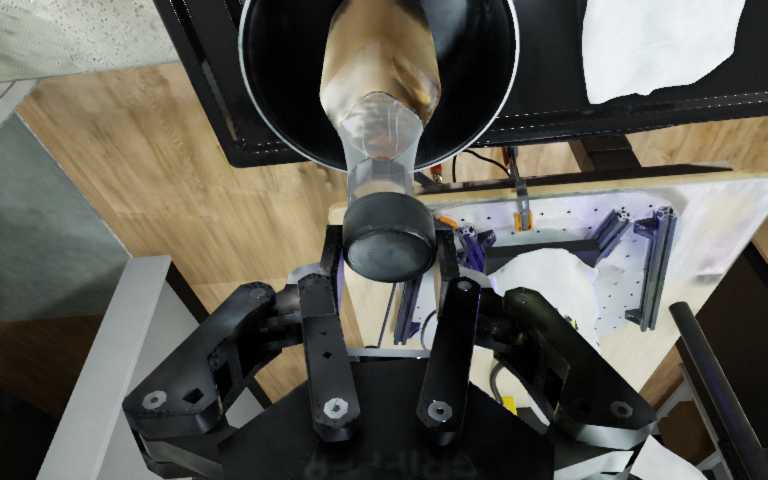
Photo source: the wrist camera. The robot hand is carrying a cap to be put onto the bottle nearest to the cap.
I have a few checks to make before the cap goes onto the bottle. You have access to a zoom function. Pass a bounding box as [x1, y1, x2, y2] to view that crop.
[230, 80, 490, 340]
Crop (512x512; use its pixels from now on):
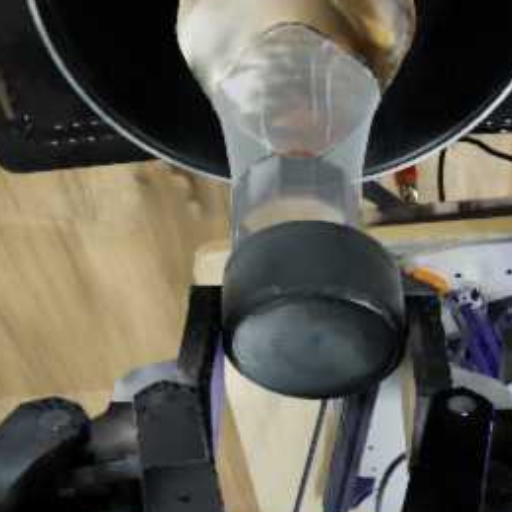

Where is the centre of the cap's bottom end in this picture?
(312, 281)

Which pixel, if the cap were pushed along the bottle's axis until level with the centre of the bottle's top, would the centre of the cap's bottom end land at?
(309, 185)

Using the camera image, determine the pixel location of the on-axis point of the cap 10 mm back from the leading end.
(313, 315)

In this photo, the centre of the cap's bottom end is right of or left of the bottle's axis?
Right

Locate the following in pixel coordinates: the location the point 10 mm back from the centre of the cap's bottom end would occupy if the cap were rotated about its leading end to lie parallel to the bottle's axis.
(313, 315)

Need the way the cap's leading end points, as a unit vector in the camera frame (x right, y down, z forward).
[-0.01, -0.76, 0.64]

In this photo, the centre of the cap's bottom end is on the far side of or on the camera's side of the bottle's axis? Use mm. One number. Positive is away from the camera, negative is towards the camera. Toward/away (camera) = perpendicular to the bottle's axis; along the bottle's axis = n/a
-20.1

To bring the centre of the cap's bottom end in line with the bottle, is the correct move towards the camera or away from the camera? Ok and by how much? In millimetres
20.1 mm away

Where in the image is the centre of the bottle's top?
(295, 243)

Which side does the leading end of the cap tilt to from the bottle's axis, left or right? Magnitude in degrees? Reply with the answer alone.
0°

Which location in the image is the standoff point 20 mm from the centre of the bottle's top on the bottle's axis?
(296, 301)
